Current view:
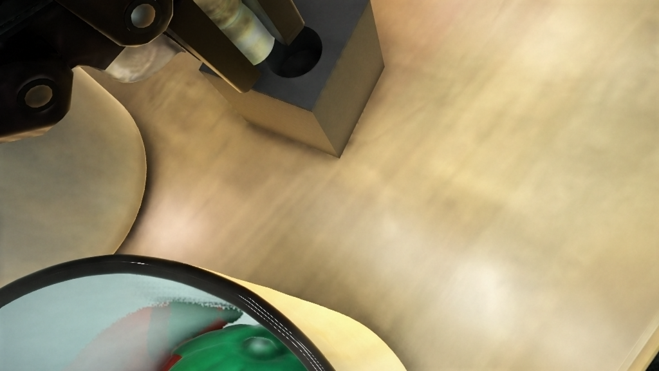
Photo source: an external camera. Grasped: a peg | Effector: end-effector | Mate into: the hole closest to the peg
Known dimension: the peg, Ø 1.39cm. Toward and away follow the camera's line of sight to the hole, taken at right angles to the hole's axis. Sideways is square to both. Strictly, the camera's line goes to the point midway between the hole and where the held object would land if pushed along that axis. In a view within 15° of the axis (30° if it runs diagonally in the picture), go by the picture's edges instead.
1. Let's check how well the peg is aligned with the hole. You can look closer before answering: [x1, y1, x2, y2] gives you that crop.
[170, 0, 380, 210]
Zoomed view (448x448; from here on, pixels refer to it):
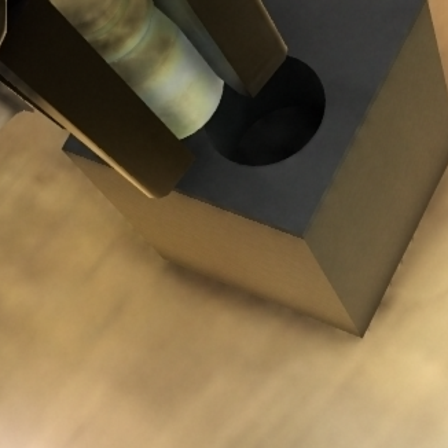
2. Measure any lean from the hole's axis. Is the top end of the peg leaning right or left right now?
Left
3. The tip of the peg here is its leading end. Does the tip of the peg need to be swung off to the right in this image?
No.
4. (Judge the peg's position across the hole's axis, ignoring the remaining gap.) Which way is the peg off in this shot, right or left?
It's off to the left.
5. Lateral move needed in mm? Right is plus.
8.4 mm
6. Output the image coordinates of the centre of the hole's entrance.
[263, 109]
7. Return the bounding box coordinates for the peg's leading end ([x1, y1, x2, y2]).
[124, 42, 227, 145]
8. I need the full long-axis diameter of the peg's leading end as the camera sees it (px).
115
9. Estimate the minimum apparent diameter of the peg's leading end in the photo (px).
90
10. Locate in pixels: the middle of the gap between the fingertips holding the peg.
[166, 82]
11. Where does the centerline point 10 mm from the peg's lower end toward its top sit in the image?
[132, 47]
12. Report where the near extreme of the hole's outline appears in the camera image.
[292, 155]
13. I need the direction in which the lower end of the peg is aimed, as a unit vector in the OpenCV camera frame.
[0.32, 0.25, 0.92]
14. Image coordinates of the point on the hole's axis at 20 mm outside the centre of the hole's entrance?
[211, 10]
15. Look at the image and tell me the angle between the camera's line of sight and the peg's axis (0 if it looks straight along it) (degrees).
41.0
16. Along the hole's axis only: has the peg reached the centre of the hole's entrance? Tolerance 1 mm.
No
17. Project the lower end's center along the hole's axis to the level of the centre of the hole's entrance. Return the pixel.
[203, 136]
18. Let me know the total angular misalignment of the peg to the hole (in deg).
6.3
